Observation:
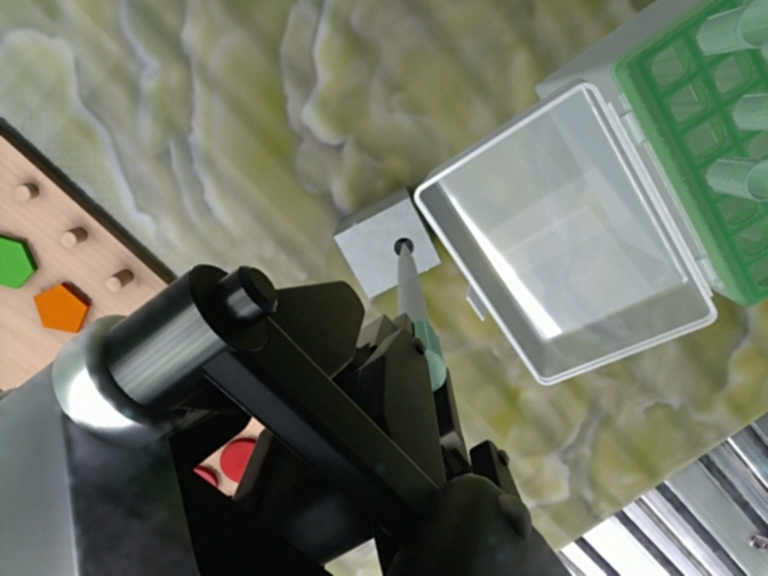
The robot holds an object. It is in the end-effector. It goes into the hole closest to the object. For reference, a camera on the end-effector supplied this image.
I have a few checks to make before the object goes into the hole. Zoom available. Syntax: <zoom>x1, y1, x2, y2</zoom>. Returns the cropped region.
<zoom>340, 190, 440, 290</zoom>
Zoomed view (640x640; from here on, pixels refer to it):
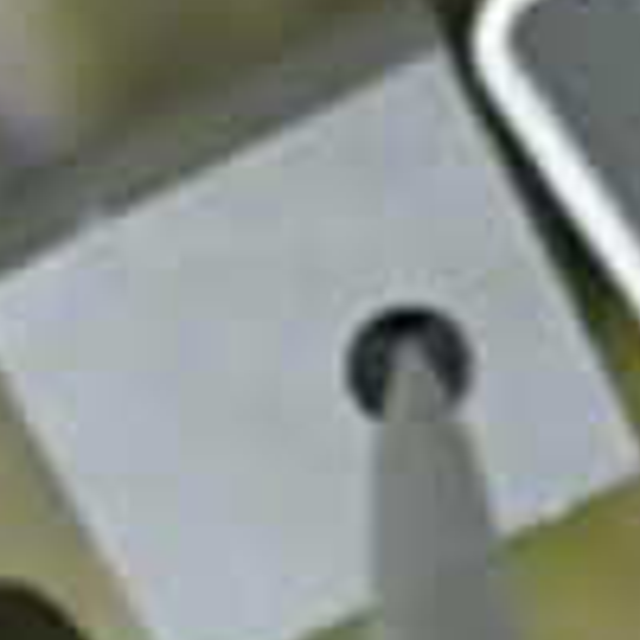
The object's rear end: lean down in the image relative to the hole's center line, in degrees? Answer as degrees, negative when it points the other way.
1
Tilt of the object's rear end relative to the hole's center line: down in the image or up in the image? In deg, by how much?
down, 1 deg
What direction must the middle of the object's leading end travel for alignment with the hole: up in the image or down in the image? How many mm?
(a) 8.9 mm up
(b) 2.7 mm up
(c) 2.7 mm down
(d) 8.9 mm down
c
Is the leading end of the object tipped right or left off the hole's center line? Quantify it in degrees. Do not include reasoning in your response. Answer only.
right, 1 deg
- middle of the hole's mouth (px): (409, 368)
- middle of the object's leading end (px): (411, 353)
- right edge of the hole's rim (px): (474, 368)
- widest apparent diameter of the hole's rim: 130 px
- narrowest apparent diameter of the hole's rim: 126 px
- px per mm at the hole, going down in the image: 10.9
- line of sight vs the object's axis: 14 deg
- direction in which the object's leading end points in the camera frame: [0.01, -0.32, 0.95]
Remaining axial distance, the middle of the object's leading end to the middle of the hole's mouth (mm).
Can't tell exactly when looking along the axis: probably 0 to 18 mm. A look from the side would help.
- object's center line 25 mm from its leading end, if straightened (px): (423, 424)
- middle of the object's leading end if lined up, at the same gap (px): (412, 384)
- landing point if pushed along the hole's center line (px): (408, 338)
